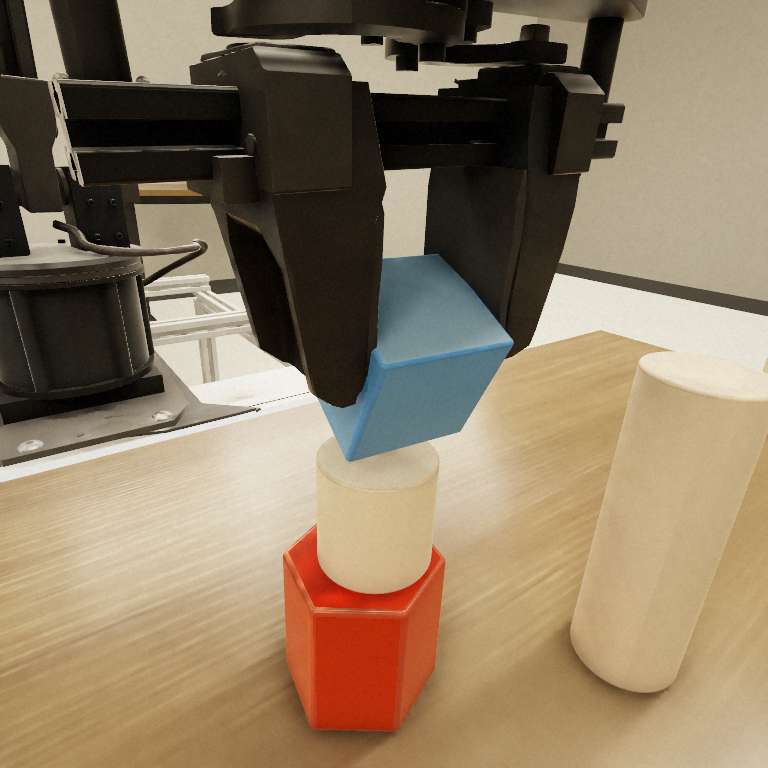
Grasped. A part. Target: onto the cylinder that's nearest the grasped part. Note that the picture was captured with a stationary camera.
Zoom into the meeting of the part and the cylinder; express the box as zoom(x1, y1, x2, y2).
zoom(220, 280, 540, 600)
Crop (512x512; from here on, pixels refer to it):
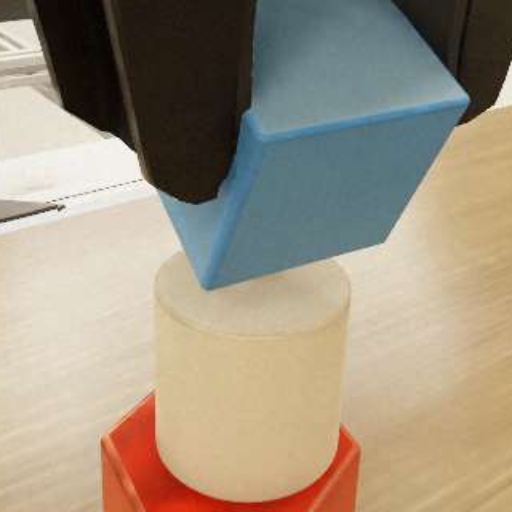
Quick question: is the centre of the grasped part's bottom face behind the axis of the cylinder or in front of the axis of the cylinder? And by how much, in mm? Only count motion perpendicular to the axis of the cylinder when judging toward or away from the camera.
0.7 mm behind
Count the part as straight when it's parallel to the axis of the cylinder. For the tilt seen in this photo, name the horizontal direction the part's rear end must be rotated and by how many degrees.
Left, 13°
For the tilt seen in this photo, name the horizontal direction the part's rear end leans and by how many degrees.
Right, 13°
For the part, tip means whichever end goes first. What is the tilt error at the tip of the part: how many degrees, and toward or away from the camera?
25° away from the camera
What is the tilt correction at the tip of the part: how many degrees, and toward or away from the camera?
25° toward the camera
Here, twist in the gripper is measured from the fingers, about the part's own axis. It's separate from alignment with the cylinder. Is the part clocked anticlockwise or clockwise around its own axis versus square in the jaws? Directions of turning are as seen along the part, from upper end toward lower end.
Clockwise
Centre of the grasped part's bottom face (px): (256, 189)
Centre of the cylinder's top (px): (252, 279)
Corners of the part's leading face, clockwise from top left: (127, 135), (299, 106), (387, 244), (202, 295)
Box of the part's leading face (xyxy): [127, 106, 387, 295]
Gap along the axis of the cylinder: 14.3 mm
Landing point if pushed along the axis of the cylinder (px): (253, 276)
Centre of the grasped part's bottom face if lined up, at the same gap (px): (255, 191)
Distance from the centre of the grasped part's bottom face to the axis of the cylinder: 0.7 mm
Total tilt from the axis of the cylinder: 27 degrees
